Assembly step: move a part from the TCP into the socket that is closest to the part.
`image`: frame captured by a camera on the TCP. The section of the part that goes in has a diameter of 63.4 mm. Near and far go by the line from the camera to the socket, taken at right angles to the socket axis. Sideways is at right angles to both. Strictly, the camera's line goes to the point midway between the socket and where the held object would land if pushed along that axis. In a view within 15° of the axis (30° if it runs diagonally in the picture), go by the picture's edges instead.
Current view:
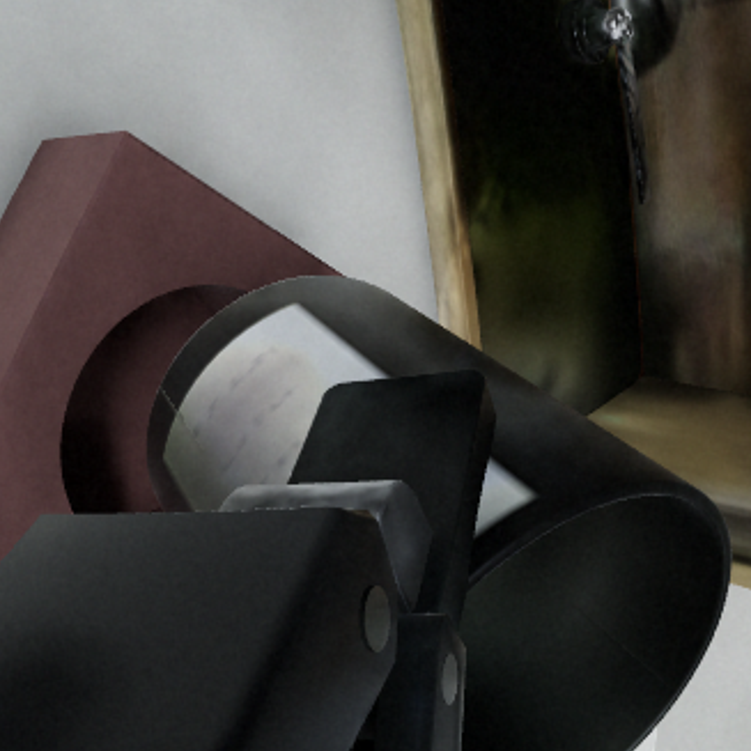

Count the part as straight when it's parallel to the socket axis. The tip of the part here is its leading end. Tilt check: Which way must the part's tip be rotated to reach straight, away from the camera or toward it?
The tip must be rotated 6° toward the camera.
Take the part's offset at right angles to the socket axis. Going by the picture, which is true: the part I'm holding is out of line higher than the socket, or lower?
higher
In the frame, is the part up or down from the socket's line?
It's up from the line in the frame.
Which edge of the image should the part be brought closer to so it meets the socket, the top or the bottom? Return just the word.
bottom
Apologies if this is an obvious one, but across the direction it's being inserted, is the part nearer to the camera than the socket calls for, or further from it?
further
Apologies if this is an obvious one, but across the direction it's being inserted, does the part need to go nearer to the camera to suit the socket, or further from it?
nearer
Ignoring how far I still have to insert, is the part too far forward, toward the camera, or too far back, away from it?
It's too far back.
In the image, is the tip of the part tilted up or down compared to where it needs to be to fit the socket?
up
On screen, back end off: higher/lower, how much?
Lower, 17°
